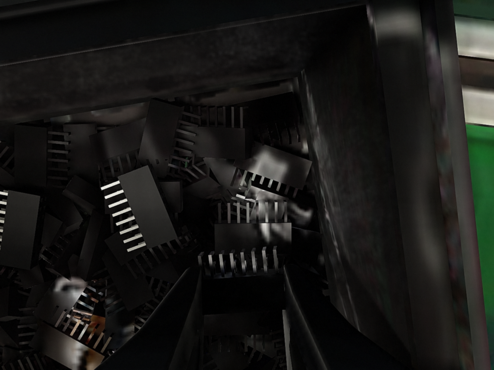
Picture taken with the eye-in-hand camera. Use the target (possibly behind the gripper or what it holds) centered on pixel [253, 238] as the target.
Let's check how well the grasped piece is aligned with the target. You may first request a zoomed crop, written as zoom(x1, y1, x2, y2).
zoom(160, 180, 320, 340)
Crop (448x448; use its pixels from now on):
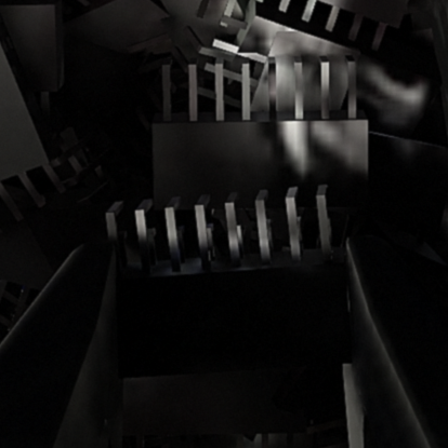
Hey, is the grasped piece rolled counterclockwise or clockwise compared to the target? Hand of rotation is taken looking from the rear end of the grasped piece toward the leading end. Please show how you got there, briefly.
Across its leading end, its midline runs from (112, 281) to (347, 263)
Matched to the target, that would run from (111, 270) to (348, 274)
So it's rolled about 5° counterclockwise
Final answer: counterclockwise
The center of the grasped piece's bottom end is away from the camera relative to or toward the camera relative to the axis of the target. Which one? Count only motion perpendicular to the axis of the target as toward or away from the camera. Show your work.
Leading end at (228, 272), target at (260, 165)
Gap along the axis ≈ 13.2 mm
Pushed straight on, it lands at (230, 228)
Its miss has a component of 63.6 px away from the camera
Scale that way ≈ 10.12 px/mm
Offset = 63.6 / 10.12 = 6.3 mm
Final answer: away
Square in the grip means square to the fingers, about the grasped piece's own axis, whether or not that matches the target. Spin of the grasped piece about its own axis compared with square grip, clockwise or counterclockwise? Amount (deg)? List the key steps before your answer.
Across its leading end, its midline runs from (112, 281) to (347, 263)
Square in the fingers, that would run from (111, 271) to (348, 273)
So it's rolled about 5° counterclockwise
Final answer: 5° counterclockwise
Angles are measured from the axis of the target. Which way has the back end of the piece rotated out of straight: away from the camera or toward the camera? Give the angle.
Toward the camera, 2°
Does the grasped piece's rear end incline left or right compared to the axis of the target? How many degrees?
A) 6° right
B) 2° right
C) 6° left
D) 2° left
C
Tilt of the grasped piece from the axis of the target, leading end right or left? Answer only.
right
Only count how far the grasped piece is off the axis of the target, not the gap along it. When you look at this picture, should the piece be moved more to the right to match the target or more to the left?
right
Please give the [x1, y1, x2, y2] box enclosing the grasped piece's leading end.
[110, 186, 353, 357]
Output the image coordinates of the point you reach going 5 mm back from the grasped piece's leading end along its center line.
(221, 289)
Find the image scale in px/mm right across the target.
10.4
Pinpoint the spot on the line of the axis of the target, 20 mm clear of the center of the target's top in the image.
(263, 224)
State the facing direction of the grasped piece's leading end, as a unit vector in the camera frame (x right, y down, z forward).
[0.11, -0.09, 0.99]
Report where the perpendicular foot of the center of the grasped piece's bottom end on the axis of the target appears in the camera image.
(262, 201)
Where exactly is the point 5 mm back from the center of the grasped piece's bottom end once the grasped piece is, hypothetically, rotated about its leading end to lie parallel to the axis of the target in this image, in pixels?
(228, 291)
